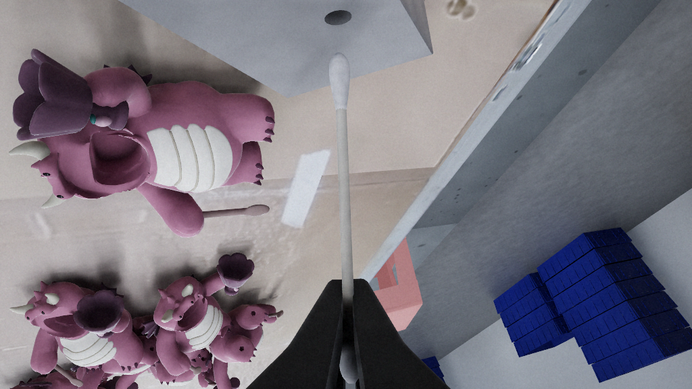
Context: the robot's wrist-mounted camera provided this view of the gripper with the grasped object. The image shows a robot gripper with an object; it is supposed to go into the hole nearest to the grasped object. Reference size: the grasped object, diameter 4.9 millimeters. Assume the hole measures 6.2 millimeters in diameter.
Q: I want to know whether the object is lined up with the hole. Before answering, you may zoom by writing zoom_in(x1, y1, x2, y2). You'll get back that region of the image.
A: zoom_in(240, 0, 490, 250)
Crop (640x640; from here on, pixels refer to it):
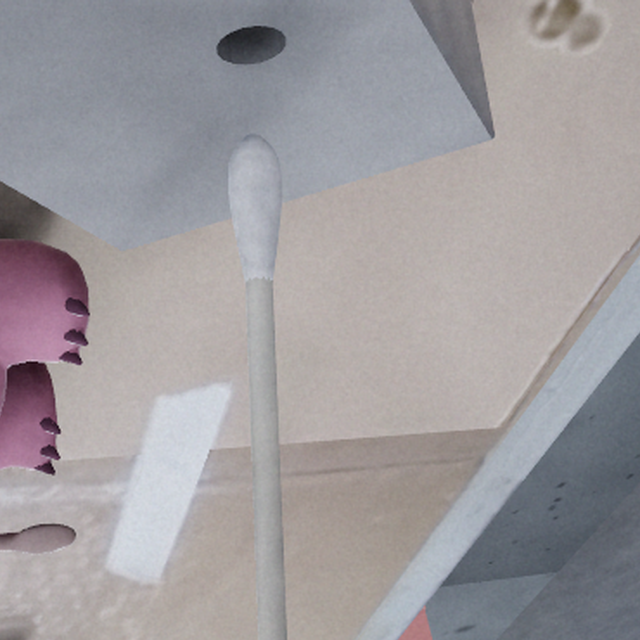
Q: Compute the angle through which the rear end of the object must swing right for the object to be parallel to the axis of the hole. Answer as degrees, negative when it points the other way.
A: 5
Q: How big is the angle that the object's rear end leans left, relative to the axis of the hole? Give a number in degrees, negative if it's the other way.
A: 5
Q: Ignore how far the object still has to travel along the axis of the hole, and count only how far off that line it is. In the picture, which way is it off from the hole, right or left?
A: left
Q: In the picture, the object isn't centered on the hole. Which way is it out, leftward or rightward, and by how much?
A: Leftward, 1.0 mm
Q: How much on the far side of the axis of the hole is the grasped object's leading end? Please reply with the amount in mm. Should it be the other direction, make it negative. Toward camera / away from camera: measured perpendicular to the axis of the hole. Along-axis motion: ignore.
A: 4.8
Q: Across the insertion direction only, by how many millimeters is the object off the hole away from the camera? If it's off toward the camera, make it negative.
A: +4.8 mm
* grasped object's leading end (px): (253, 135)
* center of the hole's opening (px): (251, 45)
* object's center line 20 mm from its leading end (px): (261, 347)
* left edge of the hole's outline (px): (216, 51)
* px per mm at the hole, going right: 11.4
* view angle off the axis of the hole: 60°
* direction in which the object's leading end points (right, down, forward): [-0.04, -0.98, 0.18]
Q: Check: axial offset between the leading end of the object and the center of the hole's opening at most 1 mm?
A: no
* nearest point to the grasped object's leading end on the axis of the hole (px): (260, 109)
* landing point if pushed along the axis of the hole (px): (244, 74)
